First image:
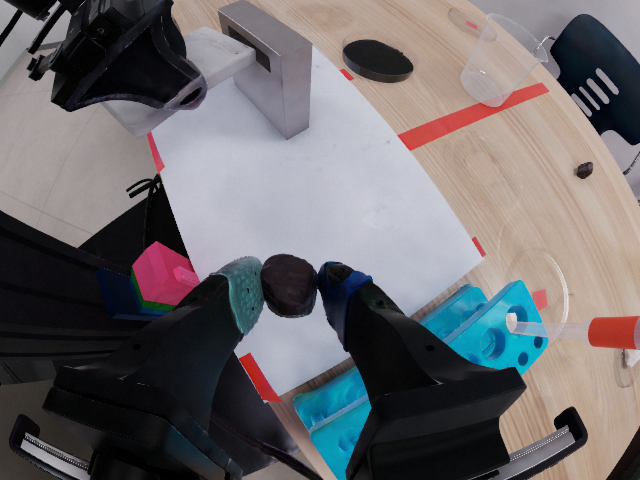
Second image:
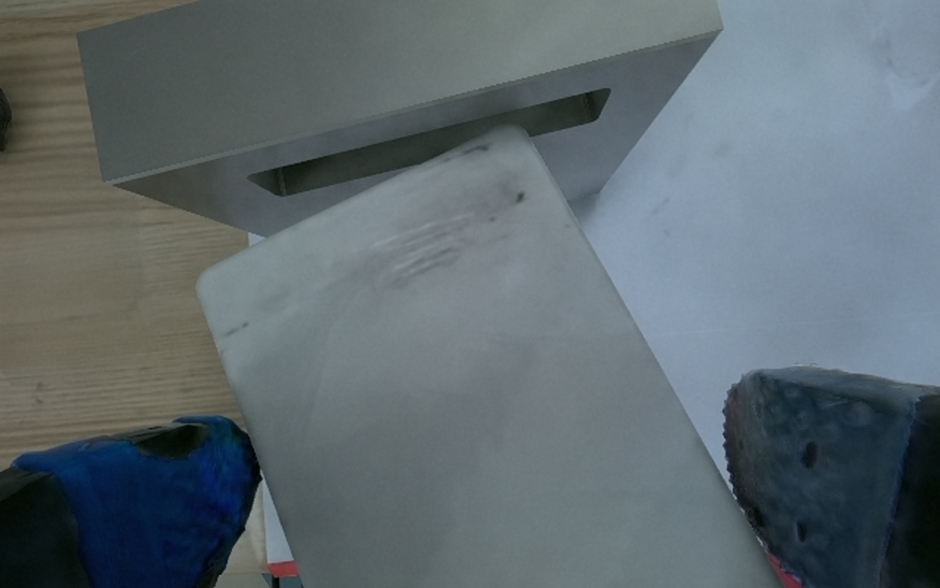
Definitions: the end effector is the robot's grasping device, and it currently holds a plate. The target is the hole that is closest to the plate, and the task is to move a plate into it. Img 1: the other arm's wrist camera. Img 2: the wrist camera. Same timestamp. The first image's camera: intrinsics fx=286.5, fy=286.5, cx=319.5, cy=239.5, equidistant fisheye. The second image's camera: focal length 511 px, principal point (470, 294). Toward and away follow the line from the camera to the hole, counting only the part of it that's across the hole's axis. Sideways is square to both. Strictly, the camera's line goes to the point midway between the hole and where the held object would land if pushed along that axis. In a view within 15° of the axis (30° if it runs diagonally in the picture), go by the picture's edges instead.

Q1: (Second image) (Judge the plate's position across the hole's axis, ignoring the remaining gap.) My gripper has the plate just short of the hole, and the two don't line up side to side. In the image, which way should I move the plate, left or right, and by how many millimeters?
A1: Right, 14 mm

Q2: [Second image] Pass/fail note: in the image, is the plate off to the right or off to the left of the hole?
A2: Off to the left

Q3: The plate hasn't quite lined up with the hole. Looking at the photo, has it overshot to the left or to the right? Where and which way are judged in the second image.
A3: It has overshot to the left.

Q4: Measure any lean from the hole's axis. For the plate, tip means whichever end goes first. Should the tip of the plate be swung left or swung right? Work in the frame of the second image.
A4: It should be swung right.

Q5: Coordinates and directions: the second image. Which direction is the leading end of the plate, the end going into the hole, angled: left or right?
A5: left

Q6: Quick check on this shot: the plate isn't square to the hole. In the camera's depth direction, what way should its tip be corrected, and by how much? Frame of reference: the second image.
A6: Toward the camera, 11°

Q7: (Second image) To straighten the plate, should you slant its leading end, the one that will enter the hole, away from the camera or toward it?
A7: toward

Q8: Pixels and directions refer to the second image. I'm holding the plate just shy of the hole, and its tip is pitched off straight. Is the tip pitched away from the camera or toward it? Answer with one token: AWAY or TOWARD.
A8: AWAY

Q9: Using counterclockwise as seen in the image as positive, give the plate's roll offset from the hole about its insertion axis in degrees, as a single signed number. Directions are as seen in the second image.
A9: -3

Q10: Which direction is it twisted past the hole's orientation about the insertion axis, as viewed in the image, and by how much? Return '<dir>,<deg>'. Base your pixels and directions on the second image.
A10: clockwise,3
